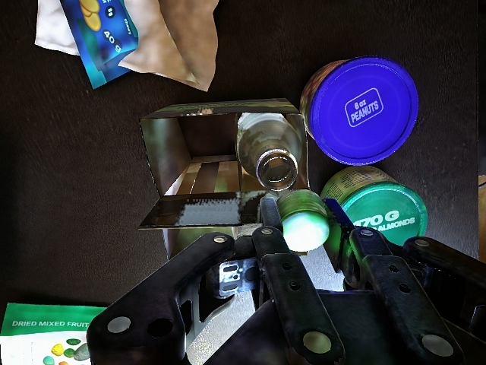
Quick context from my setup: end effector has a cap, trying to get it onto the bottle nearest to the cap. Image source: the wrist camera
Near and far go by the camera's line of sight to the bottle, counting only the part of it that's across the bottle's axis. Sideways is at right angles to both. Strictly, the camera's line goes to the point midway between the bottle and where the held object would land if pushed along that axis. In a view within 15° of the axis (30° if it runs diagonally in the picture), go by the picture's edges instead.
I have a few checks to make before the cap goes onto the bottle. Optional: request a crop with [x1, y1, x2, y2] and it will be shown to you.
[250, 140, 370, 260]
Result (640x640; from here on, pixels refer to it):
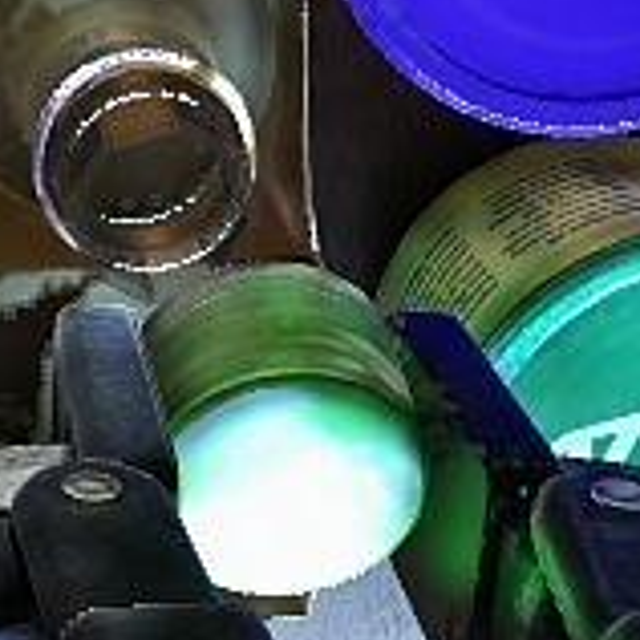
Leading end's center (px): [258, 370]
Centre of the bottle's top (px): [164, 214]
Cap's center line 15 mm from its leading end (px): [282, 471]
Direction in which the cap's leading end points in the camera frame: [0.00, -0.53, 0.85]
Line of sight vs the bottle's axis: 21°
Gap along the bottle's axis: 0.0164 m
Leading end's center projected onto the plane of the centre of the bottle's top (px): [231, 305]
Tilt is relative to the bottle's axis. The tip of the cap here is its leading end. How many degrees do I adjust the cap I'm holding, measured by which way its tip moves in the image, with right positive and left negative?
-6°
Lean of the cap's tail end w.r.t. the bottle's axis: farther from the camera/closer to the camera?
Farther
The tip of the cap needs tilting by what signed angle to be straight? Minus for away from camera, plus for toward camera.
-11°
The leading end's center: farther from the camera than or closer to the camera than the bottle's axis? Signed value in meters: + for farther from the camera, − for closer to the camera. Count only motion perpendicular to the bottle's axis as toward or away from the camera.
0.0123
